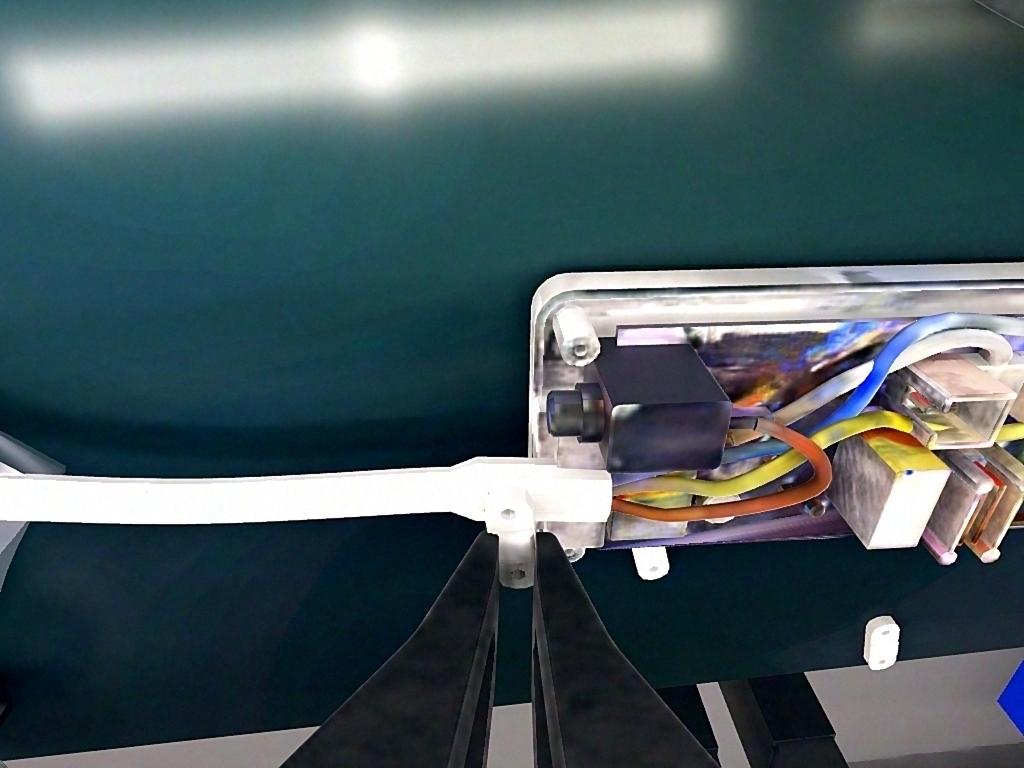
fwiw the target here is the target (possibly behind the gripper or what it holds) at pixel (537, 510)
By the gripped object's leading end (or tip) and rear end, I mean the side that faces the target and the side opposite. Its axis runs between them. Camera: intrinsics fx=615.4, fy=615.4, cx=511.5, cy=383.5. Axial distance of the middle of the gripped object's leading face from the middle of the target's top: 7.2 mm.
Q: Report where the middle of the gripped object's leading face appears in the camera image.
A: [514, 532]
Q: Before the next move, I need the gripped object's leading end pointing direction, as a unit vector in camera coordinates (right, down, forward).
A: [0.04, -0.52, 0.85]
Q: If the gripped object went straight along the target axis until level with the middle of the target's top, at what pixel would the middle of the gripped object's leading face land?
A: [511, 503]
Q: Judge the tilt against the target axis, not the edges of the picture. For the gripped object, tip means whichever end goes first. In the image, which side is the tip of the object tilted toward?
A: Right
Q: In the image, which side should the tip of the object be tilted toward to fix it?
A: Left
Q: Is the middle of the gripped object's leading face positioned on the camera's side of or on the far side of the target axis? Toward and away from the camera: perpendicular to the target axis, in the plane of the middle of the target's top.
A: Camera's side
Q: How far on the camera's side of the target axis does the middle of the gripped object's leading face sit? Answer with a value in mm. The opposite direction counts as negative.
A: 2.4
